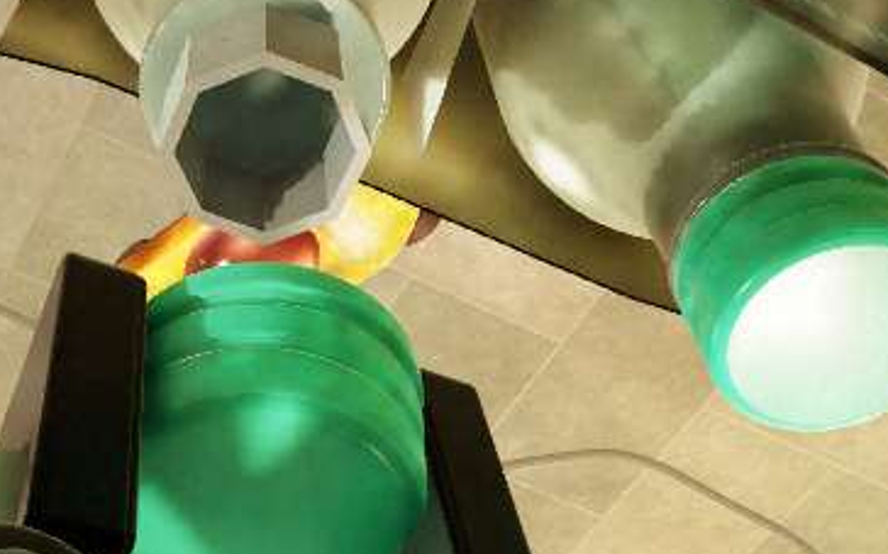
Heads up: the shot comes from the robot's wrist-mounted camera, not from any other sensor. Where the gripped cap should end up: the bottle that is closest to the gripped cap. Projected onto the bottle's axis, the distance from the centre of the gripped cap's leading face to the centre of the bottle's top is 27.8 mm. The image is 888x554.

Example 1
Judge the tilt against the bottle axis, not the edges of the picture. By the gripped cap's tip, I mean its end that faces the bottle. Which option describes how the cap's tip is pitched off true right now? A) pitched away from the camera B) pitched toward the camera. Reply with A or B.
B

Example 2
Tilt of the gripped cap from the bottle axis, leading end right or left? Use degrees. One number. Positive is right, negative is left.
2

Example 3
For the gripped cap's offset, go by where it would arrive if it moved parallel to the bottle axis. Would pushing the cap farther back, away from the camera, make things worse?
Yes

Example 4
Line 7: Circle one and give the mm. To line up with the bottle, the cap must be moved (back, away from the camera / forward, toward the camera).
Forward, toward the camera, 7 mm
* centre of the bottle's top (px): (263, 151)
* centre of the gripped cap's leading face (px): (265, 384)
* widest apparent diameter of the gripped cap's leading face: 310 px
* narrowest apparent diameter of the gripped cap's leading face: 234 px
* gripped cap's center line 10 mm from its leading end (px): (260, 469)
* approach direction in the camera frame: [0.02, -0.61, 0.80]
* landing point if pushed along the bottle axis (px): (263, 216)
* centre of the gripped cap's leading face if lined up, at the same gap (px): (265, 313)
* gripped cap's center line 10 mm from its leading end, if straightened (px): (266, 461)
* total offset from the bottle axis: 7 mm
